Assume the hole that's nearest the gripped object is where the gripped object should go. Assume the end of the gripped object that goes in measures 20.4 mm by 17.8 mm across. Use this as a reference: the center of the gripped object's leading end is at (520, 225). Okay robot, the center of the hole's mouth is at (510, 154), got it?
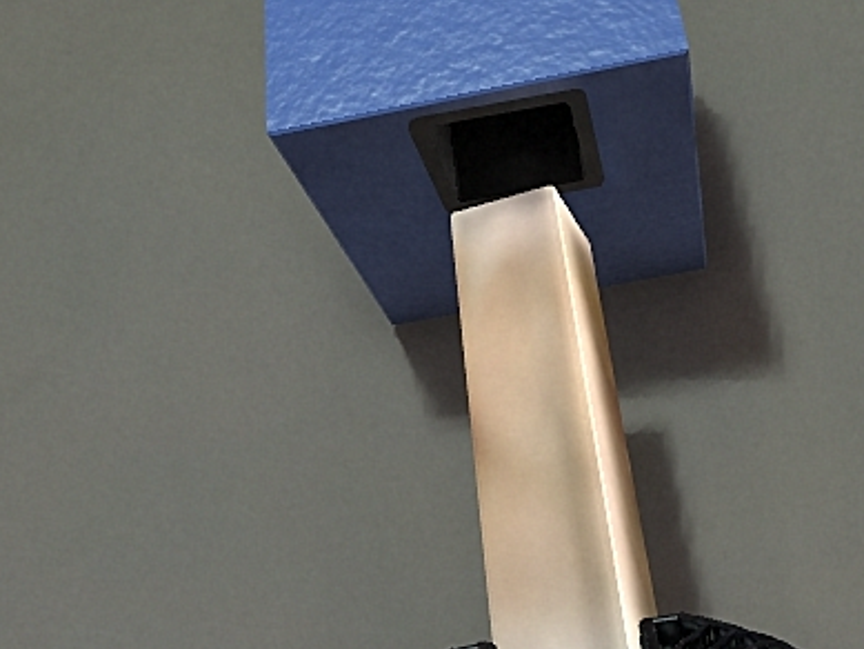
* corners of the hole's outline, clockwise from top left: (425, 127), (568, 99), (588, 179), (459, 204)
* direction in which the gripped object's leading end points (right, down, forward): [-0.11, -0.80, 0.59]
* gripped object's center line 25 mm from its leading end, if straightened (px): (540, 369)
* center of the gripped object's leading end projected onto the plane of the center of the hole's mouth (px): (510, 151)
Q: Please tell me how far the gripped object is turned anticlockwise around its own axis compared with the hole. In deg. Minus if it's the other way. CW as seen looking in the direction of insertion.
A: 10
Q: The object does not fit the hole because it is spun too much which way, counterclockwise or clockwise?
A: counterclockwise
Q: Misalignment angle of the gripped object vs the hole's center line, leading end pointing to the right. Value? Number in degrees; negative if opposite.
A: 0
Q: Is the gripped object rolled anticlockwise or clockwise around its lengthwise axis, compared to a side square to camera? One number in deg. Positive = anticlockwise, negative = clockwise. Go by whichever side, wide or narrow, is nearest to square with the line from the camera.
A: 16
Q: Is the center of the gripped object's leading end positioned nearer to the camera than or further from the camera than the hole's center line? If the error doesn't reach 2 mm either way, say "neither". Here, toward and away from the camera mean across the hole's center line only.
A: neither
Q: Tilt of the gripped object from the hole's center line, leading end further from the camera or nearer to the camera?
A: further
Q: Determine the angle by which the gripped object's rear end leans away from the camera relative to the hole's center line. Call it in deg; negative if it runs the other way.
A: -4
